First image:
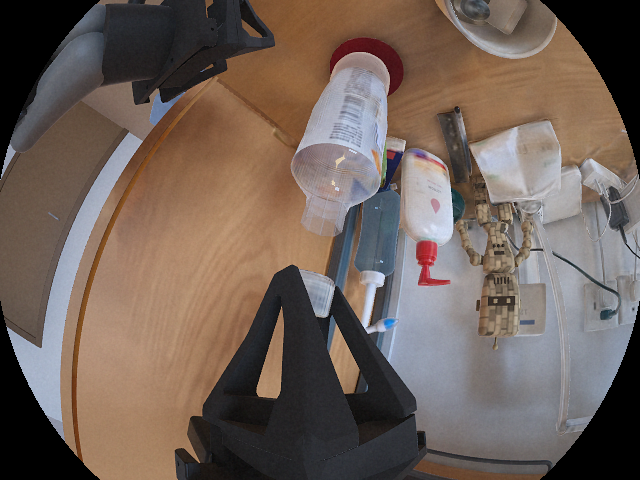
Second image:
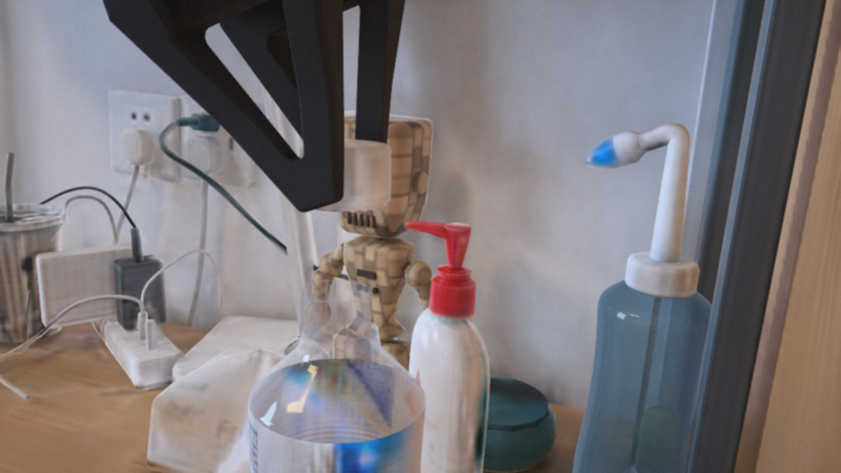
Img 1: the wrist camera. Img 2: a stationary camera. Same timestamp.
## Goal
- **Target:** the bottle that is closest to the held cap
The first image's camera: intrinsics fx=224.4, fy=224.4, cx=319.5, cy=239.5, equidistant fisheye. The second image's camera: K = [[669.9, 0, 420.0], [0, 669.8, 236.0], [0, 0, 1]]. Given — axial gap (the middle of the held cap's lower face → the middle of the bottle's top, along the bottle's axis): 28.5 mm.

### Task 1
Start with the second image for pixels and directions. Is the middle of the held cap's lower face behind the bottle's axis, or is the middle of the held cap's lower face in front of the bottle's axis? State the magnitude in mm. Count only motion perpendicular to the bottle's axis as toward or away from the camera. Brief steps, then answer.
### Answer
The second image: leading end at [344, 204], bottle at [337, 290]
The first image: leading end at [308, 276], bottle at [320, 227]
Let g be the gap along the axis, d the offset away from the second image's camera, and s the offset to the right in the second image
s ≈ 1.4 mm
In the second image it looks 27.2 mm out along the axis: 0.94 g + 0.33 d = 27.2
In the first image it looks 0.4 mm across the axis (right is positive): 0.96 d - 0.27 s = 0.4
Solving: g = 28.7 mm, d = 0.8 mm
Final answer: 0.8 mm behind
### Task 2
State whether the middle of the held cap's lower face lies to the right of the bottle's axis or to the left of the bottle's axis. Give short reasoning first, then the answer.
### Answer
Leading end at [344, 204], bottle at [337, 290]
Gap along the axis ≈ 28.5 mm
Pushed straight on, it lands at [341, 289]
Its miss has a component of 4.3 px to the right
Scale that way ≈ 3.09 px/mm
Offset = 4.3 / 3.09 = 1.4 mm
Final answer: Right
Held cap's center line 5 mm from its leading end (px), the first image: [306, 285]
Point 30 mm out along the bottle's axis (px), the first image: [307, 278]
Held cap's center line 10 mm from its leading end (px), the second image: [344, 172]
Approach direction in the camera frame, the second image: [-0.06, 0.97, 0.25]
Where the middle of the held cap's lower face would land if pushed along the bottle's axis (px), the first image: [321, 228]
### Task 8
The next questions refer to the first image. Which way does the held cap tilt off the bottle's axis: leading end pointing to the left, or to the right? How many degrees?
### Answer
1° left
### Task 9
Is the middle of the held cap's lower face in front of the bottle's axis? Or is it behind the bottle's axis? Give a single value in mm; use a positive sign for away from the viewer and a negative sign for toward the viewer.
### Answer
1.6
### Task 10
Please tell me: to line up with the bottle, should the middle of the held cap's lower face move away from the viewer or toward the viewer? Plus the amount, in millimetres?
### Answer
1.6 mm toward
